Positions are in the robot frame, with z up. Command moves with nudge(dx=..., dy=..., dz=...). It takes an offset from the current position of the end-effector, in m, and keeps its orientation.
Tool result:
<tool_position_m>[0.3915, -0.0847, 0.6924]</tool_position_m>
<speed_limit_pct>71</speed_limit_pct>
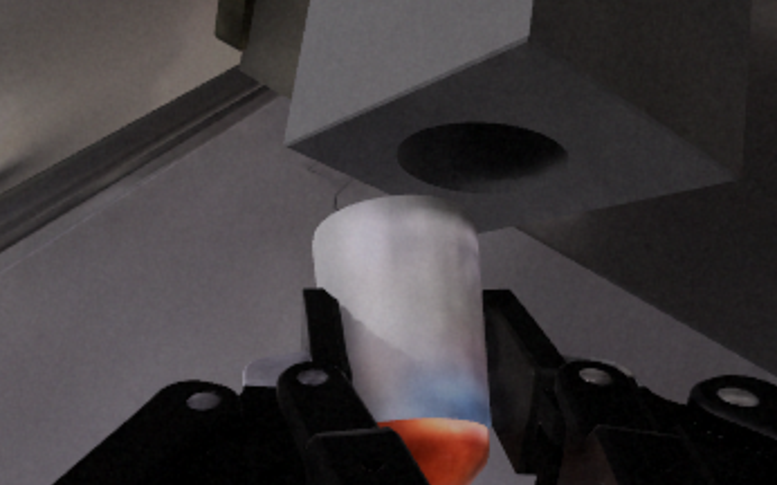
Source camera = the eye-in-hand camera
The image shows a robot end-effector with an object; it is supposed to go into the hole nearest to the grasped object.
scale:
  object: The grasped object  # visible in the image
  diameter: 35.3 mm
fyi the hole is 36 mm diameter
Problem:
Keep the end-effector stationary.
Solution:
nudge(dx=0.0000, dy=0.0000, dz=0.0000)
